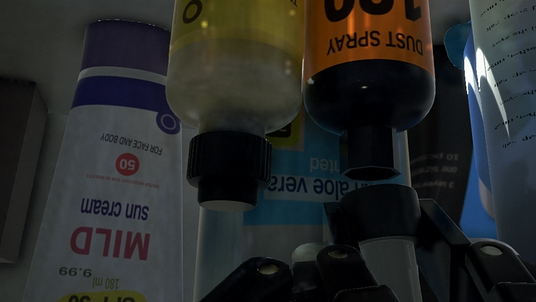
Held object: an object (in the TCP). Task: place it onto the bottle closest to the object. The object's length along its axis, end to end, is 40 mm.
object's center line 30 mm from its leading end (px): [391, 287]

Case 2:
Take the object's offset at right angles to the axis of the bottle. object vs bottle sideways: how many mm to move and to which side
2 mm, left

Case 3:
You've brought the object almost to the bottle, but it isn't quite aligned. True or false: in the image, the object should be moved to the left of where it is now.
True
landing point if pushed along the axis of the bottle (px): [376, 174]
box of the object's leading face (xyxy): [339, 182, 416, 210]
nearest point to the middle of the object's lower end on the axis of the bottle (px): [371, 197]
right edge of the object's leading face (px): [416, 193]
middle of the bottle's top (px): [370, 174]
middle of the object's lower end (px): [377, 197]

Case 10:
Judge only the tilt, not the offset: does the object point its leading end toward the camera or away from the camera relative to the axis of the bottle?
away

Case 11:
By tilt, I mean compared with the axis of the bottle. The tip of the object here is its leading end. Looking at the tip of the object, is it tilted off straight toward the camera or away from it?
Away
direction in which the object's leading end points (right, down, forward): [-0.04, -0.89, 0.46]

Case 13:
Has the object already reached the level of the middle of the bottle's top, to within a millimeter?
no
